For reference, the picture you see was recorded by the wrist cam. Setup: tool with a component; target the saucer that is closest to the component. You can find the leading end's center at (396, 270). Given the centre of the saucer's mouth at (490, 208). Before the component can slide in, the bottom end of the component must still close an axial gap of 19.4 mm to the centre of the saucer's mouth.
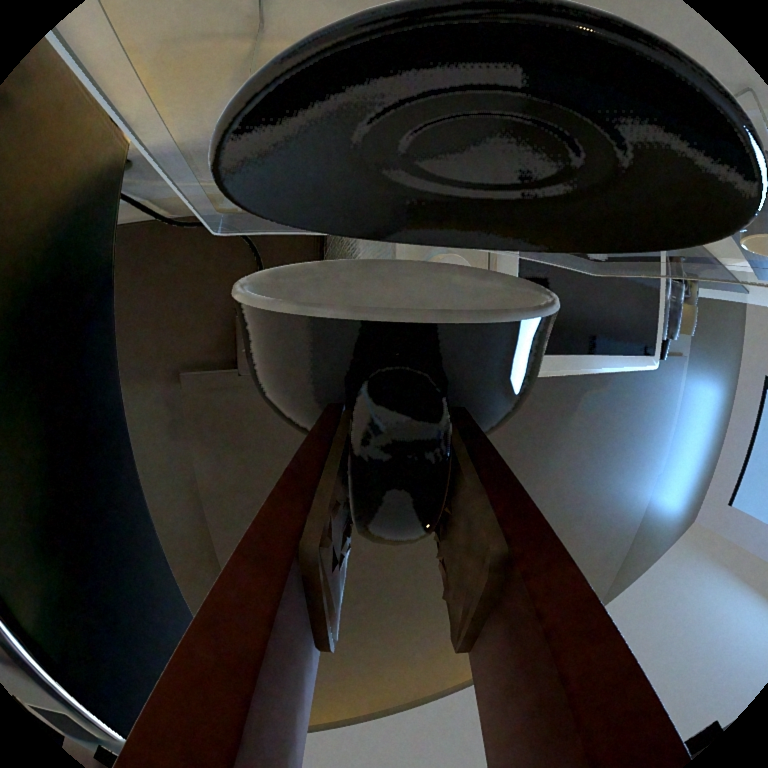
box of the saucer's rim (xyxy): [223, 28, 751, 252]
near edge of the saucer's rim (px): (577, 36)
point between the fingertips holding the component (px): (394, 459)
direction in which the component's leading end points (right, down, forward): [0.03, -0.90, -0.43]
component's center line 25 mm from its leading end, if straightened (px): (394, 344)
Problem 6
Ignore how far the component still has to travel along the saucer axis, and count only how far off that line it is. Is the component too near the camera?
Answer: No
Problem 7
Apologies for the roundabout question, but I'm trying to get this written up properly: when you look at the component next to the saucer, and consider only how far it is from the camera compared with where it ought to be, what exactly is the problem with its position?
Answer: It's too far from the camera
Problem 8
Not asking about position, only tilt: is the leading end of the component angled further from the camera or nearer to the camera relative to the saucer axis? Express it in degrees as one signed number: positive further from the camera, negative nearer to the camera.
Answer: -12
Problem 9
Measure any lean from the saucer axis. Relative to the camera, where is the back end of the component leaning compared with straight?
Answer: Away from the camera
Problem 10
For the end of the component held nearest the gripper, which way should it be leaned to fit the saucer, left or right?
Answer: right
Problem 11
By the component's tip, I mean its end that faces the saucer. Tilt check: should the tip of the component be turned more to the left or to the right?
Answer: left
